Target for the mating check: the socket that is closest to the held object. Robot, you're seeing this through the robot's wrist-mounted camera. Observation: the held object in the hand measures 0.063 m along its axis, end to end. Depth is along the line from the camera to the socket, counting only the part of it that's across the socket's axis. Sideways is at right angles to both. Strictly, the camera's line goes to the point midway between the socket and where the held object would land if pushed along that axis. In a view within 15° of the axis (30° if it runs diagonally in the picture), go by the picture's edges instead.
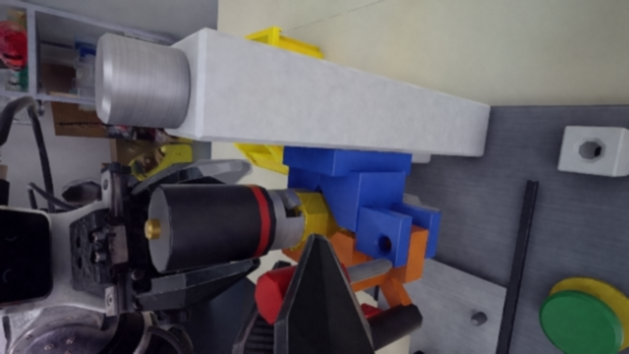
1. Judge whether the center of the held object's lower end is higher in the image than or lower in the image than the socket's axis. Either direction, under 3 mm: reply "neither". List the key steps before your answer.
Leading end at (390, 263), socket at (382, 244)
Gap along the axis ≈ 1.1 mm
Pushed straight in, it lands at (391, 263)
Its miss has a component of 20.4 px toward the bottom of the picture
Scale that way ≈ 2.37 px/mm
Offset = 20.4 / 2.37 = 8.6 mm
Answer: Lower
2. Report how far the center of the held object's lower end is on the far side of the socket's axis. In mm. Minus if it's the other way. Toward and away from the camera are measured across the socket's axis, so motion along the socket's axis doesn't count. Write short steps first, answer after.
Leading end at (390, 263), socket at (382, 244)
Gap along the axis ≈ 1.1 mm
Pushed straight in, it lands at (391, 263)
Its miss has a component of 3.3 px nearer to the camera
Scale that way ≈ 1.74 px/mm
Offset = 3.3 / 1.74 = 1.9 mm
Answer: -1.9
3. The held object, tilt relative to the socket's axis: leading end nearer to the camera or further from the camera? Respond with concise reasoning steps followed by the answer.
Leading end at (390, 263)
50 mm back along its center line: (299, 289)
If it were straight, that would be at (295, 290)
The difference has a component of 4.5 px nearer to the camera
At about 1.65 px/mm, that's 4.5 / 1.65 = 2.7 mm
Its back end leans asin(2.7 / 50) = 3° that way, so its leading end points further from the camera
Answer: Further
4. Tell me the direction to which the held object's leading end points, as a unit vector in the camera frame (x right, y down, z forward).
[0.75, 0.01, 0.66]
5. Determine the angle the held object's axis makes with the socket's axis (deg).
3°
